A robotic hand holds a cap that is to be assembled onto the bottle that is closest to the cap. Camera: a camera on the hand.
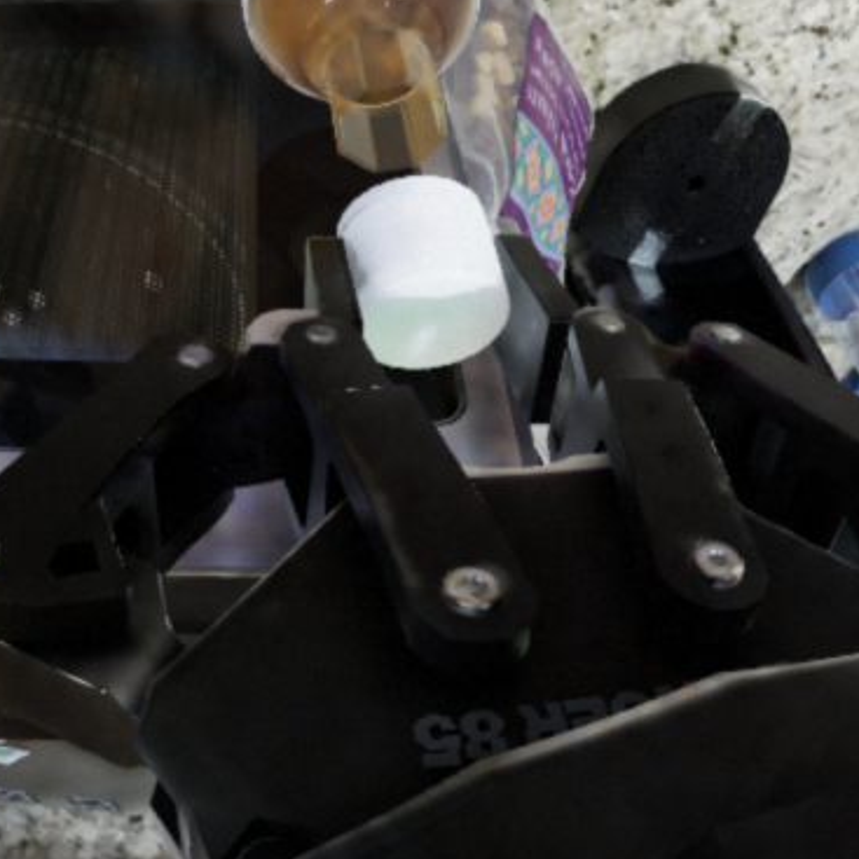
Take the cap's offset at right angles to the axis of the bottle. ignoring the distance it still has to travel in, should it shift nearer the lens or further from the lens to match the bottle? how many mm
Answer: nearer the lens, 8 mm
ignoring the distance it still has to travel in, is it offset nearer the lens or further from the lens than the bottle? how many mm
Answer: further from the lens, 8 mm
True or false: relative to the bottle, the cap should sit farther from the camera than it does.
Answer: False
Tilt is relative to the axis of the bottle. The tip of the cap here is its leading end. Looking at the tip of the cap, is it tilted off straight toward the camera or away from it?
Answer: Toward
